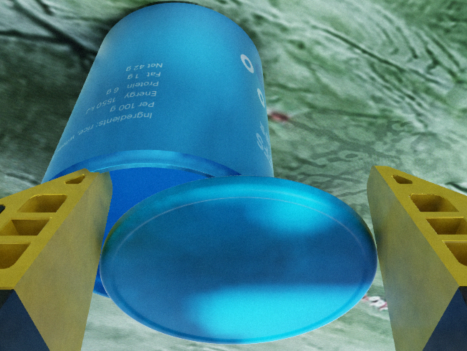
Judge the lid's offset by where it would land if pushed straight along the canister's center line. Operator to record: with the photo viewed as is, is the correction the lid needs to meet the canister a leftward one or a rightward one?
Leftward
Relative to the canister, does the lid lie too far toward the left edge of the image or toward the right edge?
It lies too far toward the right edge.
